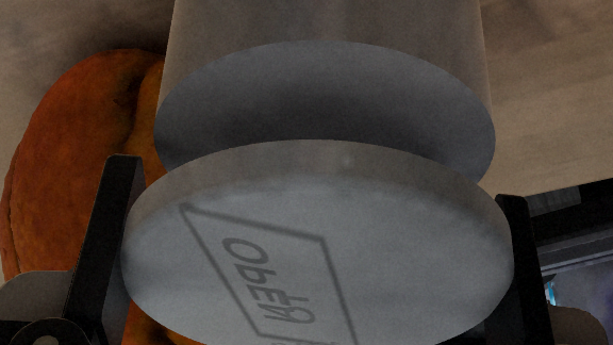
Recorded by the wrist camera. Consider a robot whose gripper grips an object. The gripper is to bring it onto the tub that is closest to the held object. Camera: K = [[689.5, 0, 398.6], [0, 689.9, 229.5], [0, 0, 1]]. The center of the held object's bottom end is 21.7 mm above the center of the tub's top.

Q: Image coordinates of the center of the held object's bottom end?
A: (323, 257)
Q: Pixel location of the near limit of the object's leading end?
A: (324, 137)
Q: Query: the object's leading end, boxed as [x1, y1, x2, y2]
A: [125, 138, 511, 331]
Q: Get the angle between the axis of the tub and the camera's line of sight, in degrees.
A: 56°
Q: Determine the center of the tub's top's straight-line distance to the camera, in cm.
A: 15.4 cm
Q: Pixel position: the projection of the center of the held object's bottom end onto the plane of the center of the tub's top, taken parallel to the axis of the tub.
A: (324, 171)
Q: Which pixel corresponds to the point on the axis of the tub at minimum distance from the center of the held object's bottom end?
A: (327, 245)
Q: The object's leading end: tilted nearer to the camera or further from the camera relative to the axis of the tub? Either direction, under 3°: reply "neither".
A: further
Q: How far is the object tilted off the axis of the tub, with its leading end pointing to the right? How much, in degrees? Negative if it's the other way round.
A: 0
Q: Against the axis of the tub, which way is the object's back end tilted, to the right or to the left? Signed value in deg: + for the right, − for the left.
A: 0
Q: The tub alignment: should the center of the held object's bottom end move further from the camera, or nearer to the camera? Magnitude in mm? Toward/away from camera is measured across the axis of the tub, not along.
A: nearer, 5.4 mm
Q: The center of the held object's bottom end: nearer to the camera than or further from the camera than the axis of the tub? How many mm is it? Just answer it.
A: further, 5.4 mm
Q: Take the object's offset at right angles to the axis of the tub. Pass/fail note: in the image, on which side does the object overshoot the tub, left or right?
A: Left
